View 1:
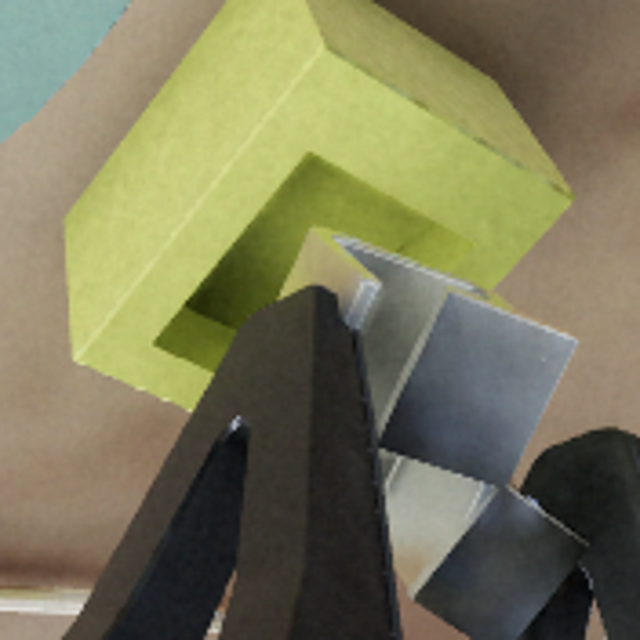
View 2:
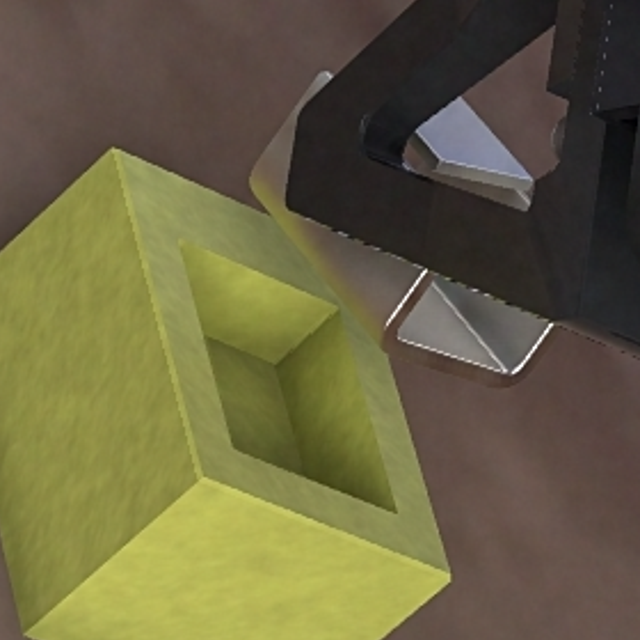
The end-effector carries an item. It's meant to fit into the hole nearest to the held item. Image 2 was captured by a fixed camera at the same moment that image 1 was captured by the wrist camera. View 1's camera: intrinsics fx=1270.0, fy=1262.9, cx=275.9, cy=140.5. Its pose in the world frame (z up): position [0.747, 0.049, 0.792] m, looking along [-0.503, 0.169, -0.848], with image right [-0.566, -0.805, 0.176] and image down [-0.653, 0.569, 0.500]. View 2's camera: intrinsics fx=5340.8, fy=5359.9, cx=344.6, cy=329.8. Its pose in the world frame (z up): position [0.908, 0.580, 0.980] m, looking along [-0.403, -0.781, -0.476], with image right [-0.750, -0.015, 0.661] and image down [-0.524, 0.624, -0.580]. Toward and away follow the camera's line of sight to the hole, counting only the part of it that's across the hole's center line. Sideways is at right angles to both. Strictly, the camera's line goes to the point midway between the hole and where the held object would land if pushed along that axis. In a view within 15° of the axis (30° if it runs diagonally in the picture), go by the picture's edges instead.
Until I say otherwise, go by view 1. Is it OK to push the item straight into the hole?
Not yet. Tilt the item's back end 12 deg left and 11 deg farther from the camera, pivoting on its leading end. Turn it 8 deg clockwise, as seen from its back end. Shift the item 1 mm farther from the camera. Then push it straight in.
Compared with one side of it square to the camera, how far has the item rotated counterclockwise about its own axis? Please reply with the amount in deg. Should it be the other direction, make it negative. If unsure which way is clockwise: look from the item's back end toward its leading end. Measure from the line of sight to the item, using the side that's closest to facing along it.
28
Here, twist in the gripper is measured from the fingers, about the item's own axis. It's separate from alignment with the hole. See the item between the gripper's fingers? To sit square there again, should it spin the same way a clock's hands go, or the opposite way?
It should spin the same way as a clock's hands, by 7°.
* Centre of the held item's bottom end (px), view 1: (339, 378)
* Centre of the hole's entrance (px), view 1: (313, 294)
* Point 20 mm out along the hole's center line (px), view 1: (349, 401)
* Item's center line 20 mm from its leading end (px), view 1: (413, 465)
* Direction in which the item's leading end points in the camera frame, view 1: [-0.32, -0.26, 0.91]
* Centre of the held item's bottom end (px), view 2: (375, 292)
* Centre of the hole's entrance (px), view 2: (287, 375)
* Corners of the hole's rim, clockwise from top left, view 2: (176, 237), (338, 306), (398, 515), (233, 449)
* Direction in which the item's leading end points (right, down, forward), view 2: [-0.56, 0.77, 0.29]
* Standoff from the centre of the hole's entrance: 17 mm
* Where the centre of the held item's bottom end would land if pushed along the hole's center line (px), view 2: (283, 373)
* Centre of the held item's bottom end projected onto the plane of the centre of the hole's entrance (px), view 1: (310, 291)
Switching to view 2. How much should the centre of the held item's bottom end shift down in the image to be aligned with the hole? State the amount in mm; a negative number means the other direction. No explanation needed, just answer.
1
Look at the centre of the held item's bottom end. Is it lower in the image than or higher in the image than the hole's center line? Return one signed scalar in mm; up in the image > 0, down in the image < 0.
1
